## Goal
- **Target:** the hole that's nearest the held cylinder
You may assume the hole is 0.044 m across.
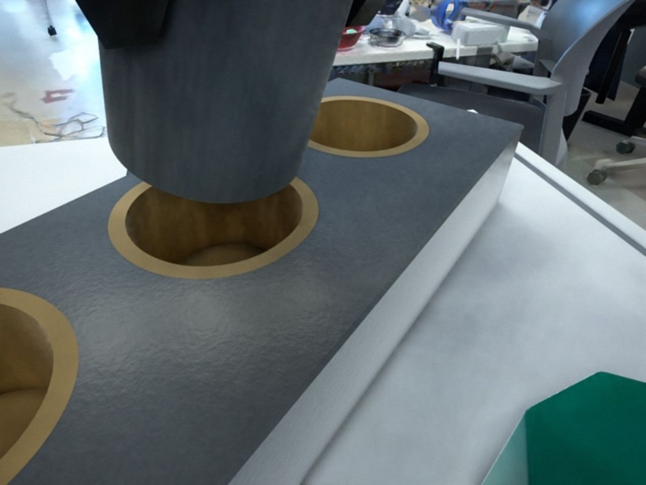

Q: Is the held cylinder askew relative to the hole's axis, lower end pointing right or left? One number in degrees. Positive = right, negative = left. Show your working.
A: Lower end at (211, 141)
20 mm back along its center line: (220, 58)
If it were straight, that would be at (198, 49)
The difference has a component of 20.4 px right
At about 5.12 px/mm, that's 20.4 / 5.12 = 4.0 mm
Its top leans asin(4.0 / 20) = 12° that way, so its lower end points left
So: -12

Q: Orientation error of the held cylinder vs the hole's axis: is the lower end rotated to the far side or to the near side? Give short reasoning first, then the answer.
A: If it were straight, the held cylinder would be seen about 65° from end-on
It's seen about 54° from end-on
Its top leans 65 - 54 = 11° to the near side, so its lower end points to the far side
So: far side
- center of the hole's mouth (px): (216, 208)
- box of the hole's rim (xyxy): [125, 165, 303, 266]
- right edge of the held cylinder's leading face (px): (299, 148)
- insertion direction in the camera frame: [-0.03, 0.78, 0.62]
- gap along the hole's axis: 18.3 mm
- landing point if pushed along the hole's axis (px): (220, 207)
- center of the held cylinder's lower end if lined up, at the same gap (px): (206, 142)
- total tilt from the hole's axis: 16 degrees
